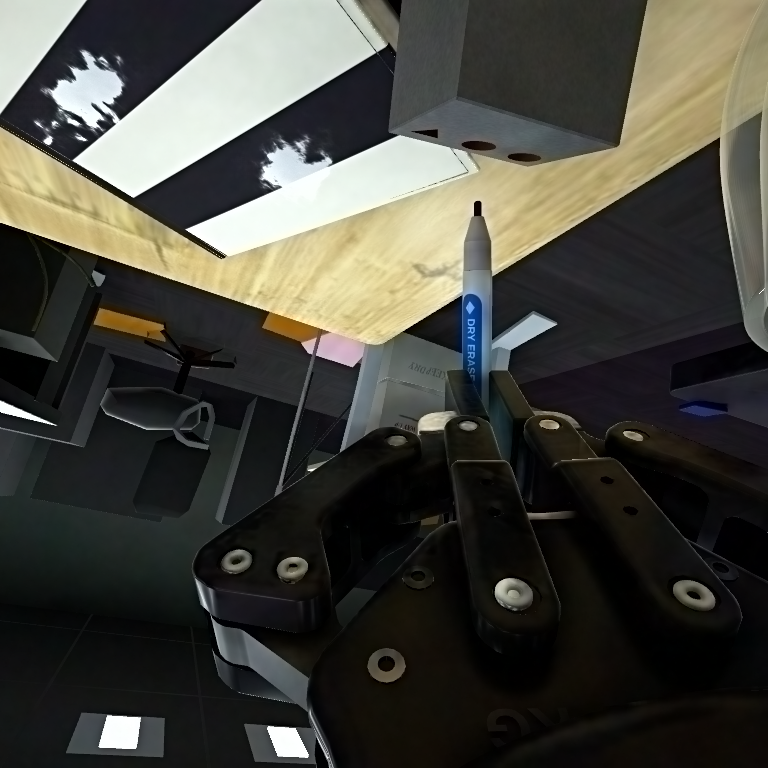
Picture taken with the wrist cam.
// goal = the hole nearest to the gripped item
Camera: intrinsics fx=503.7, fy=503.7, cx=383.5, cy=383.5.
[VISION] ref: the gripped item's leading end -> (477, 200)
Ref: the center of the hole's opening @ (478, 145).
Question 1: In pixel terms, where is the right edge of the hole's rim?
(496, 147)

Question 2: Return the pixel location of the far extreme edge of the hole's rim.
(478, 150)

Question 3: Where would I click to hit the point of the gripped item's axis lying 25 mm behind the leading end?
(477, 280)

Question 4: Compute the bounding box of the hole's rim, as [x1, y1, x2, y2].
[461, 141, 496, 150]

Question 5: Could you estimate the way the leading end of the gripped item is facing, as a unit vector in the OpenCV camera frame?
[-0.02, -0.99, -0.12]

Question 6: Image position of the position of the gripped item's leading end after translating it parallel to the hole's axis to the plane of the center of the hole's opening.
(485, 148)

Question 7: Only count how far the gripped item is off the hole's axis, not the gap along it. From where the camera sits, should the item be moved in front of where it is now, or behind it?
in front

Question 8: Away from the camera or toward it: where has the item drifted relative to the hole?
Away from it

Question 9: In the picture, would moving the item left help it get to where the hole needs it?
Yes

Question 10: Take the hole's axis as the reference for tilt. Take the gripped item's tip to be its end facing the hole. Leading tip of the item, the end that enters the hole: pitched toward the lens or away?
Away

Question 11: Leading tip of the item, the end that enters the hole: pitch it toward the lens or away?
Toward the lens

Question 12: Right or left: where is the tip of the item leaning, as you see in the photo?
left

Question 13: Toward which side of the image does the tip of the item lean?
Left
